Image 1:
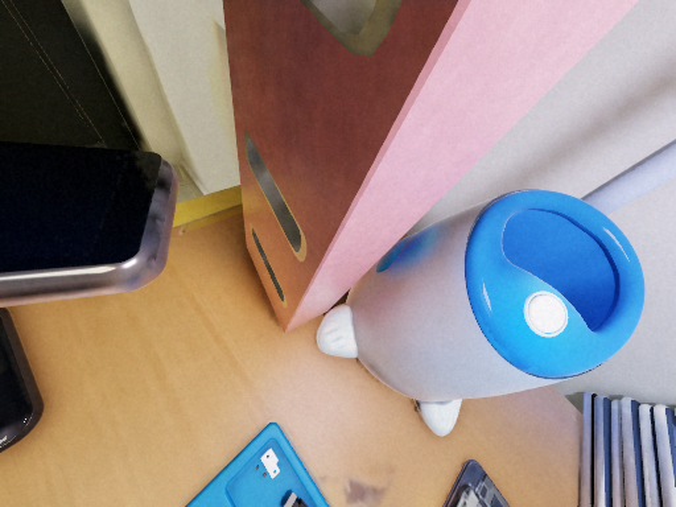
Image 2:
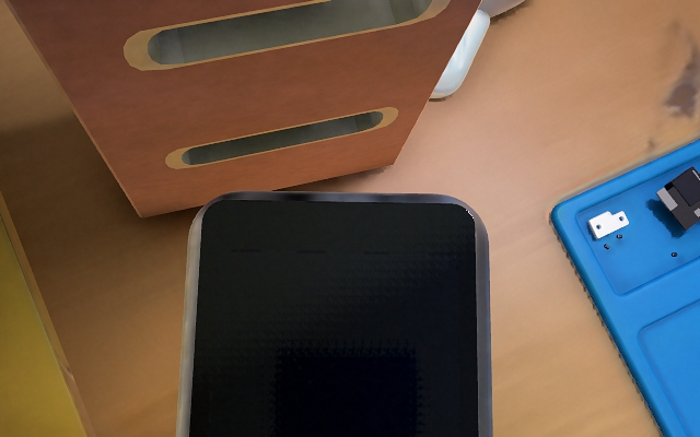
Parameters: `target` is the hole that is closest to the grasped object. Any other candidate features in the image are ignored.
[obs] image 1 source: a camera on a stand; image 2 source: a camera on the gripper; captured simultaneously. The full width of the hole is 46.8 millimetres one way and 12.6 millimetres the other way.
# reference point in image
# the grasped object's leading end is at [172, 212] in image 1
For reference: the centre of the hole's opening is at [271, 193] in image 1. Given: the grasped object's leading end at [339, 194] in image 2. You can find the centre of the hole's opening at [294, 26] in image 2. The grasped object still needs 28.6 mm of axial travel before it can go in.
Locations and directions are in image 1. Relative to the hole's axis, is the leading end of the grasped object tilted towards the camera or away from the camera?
Towards

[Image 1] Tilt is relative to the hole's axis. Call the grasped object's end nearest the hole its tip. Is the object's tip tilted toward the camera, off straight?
Yes.

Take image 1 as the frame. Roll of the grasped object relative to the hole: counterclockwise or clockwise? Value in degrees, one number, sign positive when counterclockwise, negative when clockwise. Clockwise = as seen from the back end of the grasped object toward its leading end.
6

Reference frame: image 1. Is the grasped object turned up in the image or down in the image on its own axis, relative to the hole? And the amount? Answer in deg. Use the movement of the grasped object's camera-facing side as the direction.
Up, 6 degrees

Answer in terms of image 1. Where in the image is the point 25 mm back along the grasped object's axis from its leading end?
[43, 214]

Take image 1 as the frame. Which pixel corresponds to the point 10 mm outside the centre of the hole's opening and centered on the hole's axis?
[241, 198]

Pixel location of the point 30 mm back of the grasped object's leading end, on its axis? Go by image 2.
[335, 393]

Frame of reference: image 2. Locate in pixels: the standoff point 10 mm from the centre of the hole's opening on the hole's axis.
[308, 82]

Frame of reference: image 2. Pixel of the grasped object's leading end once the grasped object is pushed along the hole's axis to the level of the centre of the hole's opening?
[296, 26]

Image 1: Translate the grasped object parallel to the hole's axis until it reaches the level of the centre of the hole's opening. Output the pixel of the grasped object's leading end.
[271, 195]
